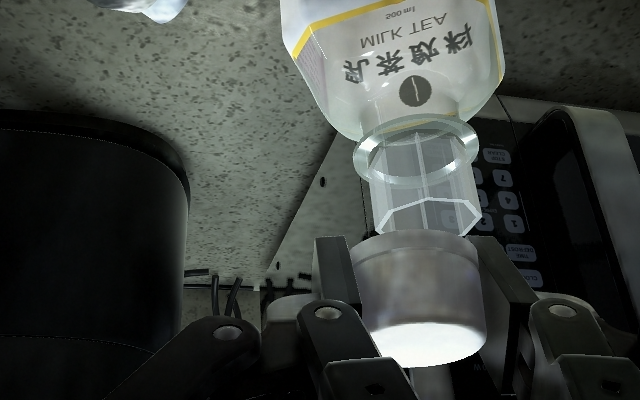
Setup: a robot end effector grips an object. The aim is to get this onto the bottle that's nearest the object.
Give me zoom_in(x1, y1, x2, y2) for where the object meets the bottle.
zoom_in(260, 100, 560, 400)
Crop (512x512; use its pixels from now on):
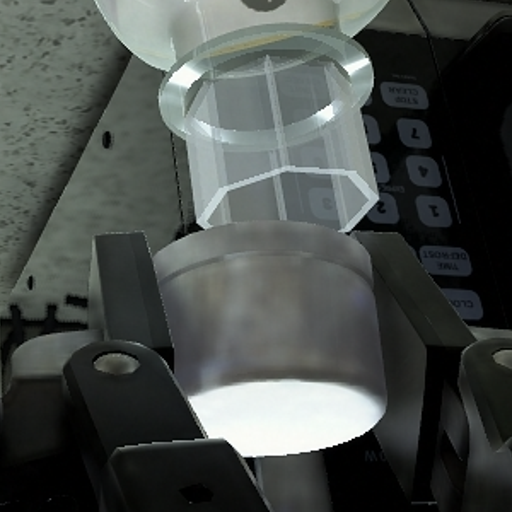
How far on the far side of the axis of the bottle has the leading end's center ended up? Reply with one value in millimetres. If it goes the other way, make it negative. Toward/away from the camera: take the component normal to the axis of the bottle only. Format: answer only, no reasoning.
-4
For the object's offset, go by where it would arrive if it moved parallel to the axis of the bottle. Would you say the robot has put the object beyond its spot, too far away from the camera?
No
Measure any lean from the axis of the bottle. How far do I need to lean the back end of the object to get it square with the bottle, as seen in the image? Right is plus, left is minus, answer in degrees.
3°
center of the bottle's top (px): (287, 211)
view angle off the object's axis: 65 degrees
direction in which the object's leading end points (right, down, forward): [-0.02, -0.87, 0.50]
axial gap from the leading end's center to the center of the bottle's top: 10 mm
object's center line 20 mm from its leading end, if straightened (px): (276, 408)
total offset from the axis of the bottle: 7 mm
